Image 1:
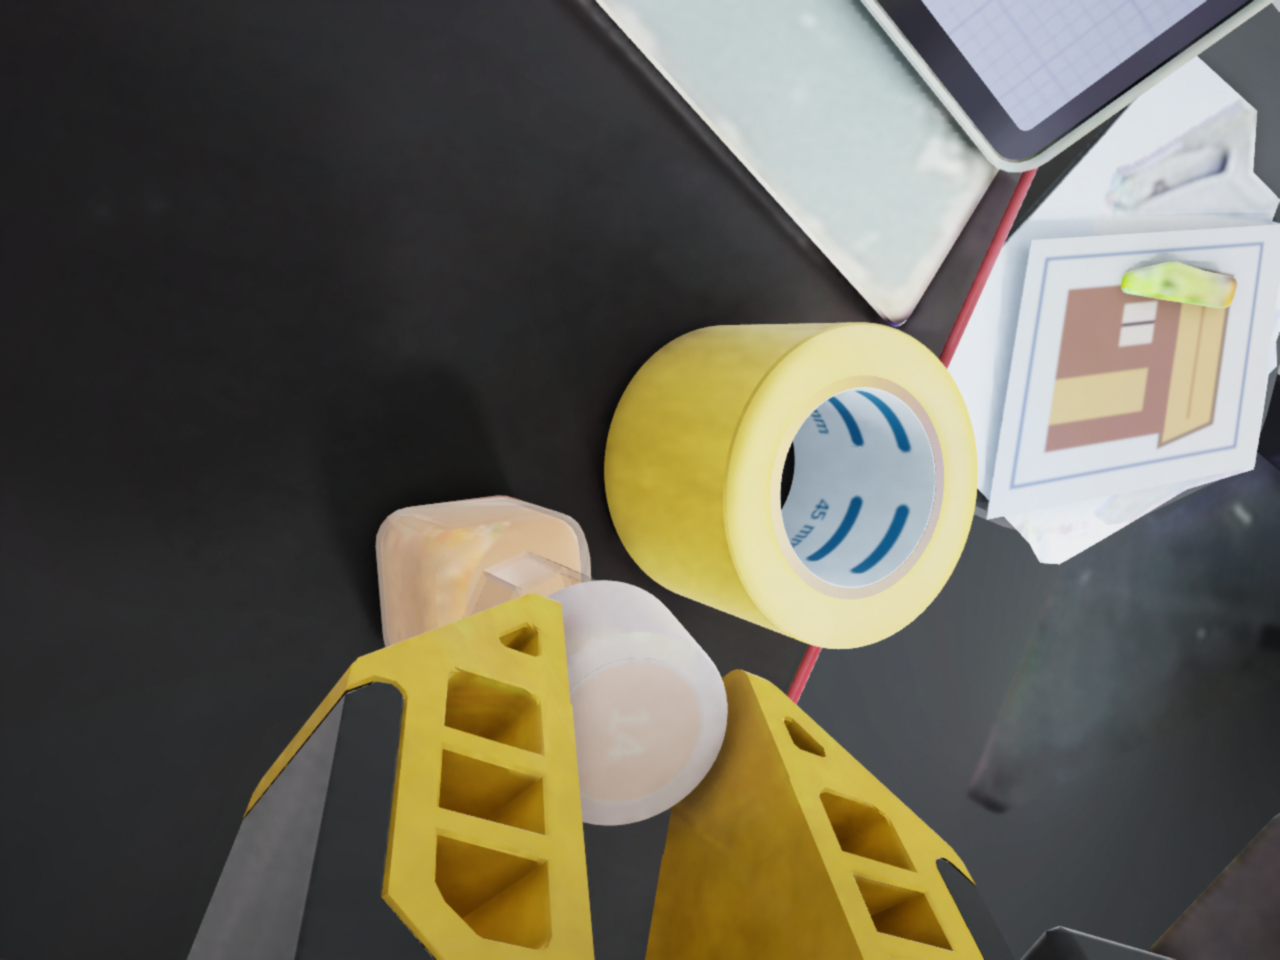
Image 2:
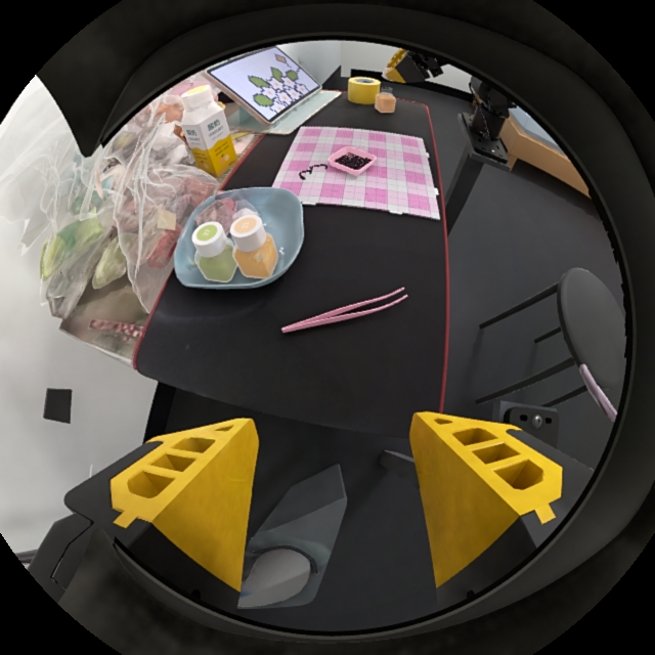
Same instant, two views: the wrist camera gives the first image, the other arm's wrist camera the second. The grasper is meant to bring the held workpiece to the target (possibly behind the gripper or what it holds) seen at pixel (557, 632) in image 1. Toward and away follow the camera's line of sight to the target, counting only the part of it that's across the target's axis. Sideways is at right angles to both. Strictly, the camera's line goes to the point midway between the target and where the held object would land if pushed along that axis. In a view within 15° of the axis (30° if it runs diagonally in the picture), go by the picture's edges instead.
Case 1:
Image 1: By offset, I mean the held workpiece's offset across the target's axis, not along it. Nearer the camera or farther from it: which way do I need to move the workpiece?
Farther from it.
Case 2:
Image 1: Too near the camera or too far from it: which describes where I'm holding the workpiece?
Too near the camera.
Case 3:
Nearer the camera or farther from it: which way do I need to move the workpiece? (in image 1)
Farther from it.
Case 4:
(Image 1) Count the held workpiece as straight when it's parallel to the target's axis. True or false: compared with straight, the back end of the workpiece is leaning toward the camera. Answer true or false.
true
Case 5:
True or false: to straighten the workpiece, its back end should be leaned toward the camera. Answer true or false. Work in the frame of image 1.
false
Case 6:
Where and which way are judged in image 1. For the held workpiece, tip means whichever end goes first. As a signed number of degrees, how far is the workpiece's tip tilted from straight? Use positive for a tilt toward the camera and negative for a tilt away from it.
-6°
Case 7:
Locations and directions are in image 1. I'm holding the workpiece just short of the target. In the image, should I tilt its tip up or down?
Down
